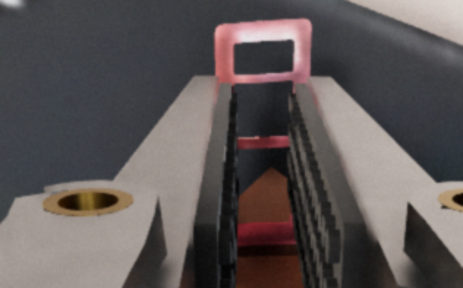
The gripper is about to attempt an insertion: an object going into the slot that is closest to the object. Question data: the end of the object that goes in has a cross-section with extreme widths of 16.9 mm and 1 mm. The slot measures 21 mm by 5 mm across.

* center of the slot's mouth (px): (281, 249)
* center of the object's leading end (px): (261, 245)
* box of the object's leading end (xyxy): [217, 243, 304, 247]
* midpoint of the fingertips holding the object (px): (263, 143)
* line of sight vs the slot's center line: 62 deg
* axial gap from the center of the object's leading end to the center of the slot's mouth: 2.0 mm
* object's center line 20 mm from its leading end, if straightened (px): (259, 142)
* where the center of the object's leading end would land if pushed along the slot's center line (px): (261, 255)
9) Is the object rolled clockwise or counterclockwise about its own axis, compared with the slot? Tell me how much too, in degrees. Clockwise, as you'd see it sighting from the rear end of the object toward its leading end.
clockwise, 1 deg
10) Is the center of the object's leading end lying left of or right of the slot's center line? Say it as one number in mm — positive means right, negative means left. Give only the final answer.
-3.8
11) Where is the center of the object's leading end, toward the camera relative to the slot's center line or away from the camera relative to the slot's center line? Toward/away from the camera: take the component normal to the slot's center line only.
toward
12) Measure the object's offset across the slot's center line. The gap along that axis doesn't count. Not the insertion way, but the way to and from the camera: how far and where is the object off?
2.2 mm too close to the camera
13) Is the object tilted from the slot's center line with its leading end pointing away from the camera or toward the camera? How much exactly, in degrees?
toward, 9 deg
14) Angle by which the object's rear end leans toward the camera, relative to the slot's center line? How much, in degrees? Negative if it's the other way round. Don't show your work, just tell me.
-9
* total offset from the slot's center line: 4.4 mm
